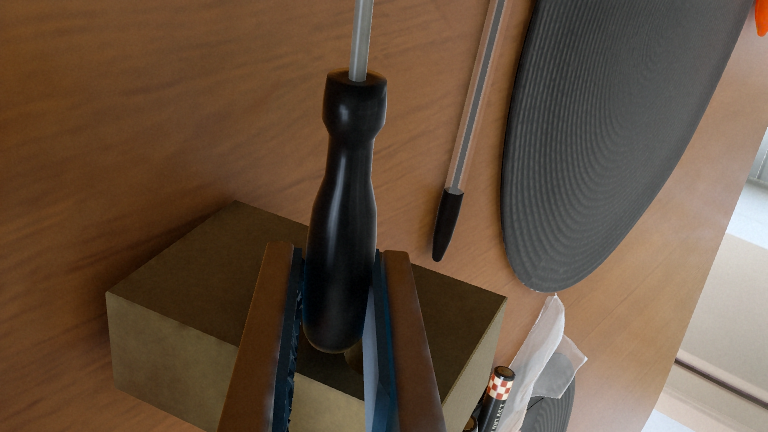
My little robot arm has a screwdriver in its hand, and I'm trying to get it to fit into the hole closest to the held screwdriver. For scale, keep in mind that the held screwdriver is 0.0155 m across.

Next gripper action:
Move the screwdriver 11.3 mm to the right. Then guide it straight in.
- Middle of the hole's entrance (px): (378, 355)
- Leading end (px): (332, 340)
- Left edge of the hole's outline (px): (344, 351)
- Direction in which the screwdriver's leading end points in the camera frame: [-0.11, 0.86, 0.50]
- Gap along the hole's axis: 2.8 mm
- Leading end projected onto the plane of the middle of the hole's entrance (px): (331, 349)
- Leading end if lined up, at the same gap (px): (379, 346)
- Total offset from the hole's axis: 11.3 mm
